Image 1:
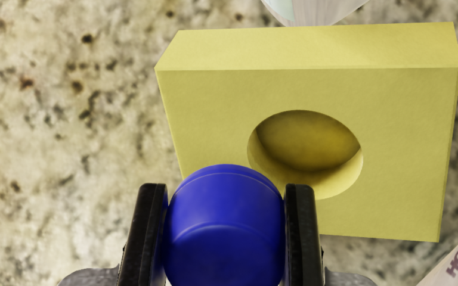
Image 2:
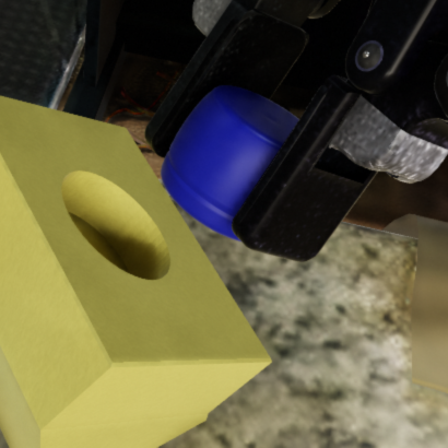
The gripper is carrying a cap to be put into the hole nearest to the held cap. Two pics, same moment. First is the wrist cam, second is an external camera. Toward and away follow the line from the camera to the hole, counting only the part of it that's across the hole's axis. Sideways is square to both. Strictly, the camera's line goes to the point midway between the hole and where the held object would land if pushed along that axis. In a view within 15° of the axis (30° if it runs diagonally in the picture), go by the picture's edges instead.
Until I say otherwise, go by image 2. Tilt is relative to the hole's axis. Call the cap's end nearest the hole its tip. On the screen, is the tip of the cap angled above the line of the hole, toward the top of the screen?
No

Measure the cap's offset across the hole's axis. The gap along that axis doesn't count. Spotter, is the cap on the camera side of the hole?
Yes

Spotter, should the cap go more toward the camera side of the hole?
No

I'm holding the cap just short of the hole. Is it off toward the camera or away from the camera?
It's off toward the camera.

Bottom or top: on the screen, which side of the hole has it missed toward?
bottom

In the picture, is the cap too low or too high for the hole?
It's too low in the picture.

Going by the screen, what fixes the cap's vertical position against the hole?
Bring it higher
